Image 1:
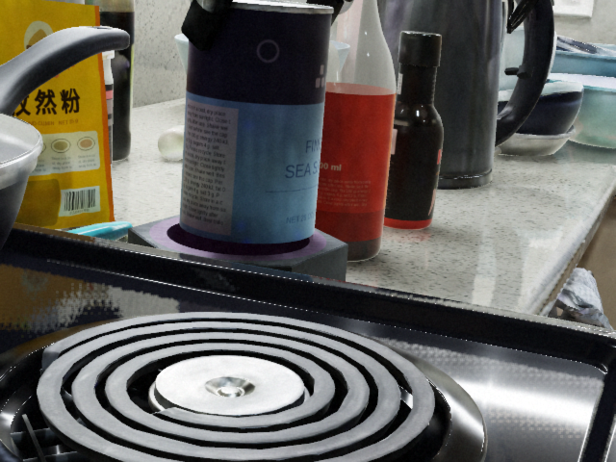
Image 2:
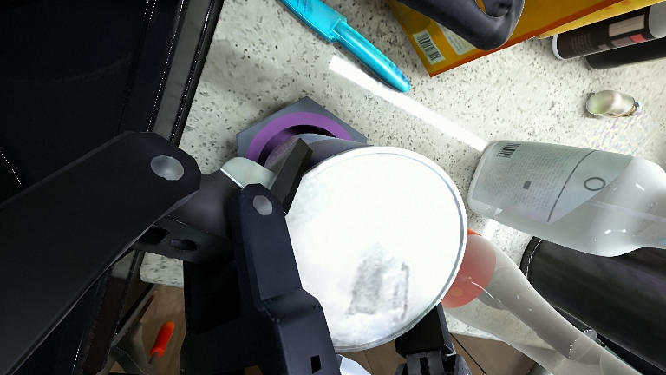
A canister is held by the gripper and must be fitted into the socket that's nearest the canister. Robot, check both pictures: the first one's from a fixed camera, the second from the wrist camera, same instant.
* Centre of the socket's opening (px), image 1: (238,235)
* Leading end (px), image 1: (247,226)
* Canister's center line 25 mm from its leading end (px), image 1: (249,187)
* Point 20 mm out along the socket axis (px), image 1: (240,204)
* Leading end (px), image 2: (309,179)
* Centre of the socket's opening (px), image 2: (306,173)
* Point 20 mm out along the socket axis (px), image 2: (309,178)
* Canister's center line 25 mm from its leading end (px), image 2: (314,186)
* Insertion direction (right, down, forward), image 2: [-0.25, -0.25, 0.93]
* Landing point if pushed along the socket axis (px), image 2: (308,178)
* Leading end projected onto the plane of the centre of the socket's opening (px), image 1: (246,235)
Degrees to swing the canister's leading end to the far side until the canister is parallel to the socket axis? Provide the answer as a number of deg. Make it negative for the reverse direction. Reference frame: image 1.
1
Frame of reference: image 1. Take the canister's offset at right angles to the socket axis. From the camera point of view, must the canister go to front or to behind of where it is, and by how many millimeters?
To front, 2.2 mm
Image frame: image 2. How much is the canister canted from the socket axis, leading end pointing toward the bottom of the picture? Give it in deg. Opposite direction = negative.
0
